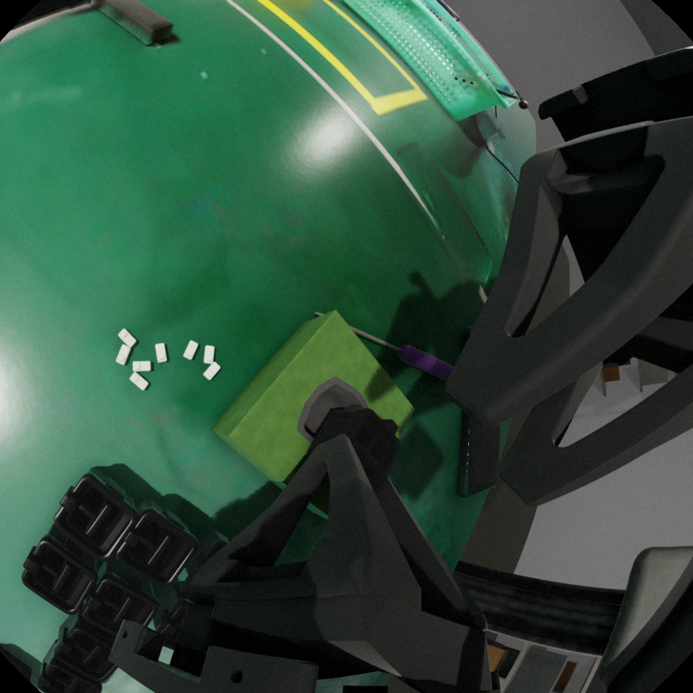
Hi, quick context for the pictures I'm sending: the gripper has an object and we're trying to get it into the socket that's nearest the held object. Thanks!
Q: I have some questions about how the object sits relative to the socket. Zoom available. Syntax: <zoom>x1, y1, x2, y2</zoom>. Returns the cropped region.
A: <zoom>230, 370, 430, 570</zoom>
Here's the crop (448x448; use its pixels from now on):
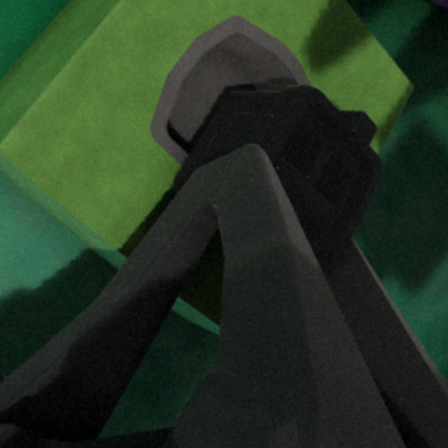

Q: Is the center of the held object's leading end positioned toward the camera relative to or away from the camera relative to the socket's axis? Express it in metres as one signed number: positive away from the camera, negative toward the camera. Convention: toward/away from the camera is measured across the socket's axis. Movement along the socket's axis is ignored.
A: -0.001

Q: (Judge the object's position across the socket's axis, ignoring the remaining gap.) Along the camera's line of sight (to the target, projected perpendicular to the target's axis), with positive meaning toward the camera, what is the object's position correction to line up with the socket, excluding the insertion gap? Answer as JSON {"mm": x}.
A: {"mm": -1}

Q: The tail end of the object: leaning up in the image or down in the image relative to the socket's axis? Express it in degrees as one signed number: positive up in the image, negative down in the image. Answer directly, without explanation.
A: 1

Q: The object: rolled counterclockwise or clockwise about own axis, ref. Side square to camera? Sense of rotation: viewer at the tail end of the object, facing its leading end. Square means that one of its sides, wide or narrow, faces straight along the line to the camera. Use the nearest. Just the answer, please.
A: Clockwise

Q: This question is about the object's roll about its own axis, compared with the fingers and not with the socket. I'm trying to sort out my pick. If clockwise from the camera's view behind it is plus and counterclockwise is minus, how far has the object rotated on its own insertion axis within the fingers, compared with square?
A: -2°

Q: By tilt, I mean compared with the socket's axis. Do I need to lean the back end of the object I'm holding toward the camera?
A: Yes.

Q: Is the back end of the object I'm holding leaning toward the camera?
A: No.

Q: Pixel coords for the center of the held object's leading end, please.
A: (240, 172)

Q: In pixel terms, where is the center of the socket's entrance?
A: (244, 121)

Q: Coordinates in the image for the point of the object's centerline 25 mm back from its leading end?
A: (326, 184)

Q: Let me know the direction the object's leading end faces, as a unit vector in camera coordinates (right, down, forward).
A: [-0.66, 0.14, 0.73]

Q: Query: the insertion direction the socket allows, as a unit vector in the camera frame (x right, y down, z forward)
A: [-0.61, 0.15, 0.78]

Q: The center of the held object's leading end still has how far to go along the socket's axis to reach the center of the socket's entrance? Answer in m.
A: 0.002 m

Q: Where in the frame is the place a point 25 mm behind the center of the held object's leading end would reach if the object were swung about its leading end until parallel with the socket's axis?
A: (319, 185)

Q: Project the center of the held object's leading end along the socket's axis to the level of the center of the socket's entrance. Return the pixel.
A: (235, 171)

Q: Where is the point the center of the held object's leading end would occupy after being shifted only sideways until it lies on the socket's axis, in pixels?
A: (249, 121)
